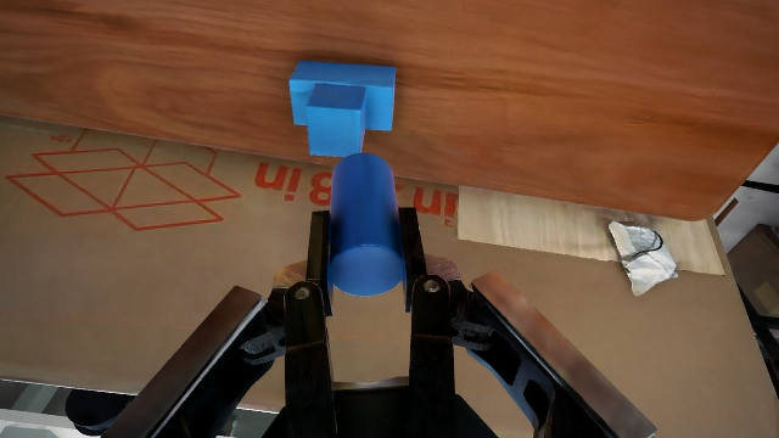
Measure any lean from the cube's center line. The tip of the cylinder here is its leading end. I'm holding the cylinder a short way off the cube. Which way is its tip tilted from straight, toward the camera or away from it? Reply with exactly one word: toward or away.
away

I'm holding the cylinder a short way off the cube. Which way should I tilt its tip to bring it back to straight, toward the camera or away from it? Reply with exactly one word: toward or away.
toward

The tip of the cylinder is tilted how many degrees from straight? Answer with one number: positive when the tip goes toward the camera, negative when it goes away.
-3°

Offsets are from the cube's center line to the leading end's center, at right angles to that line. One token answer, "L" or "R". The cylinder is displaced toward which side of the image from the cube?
R

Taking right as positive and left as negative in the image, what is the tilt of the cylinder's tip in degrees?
-7°

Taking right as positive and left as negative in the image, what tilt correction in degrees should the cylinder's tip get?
7°
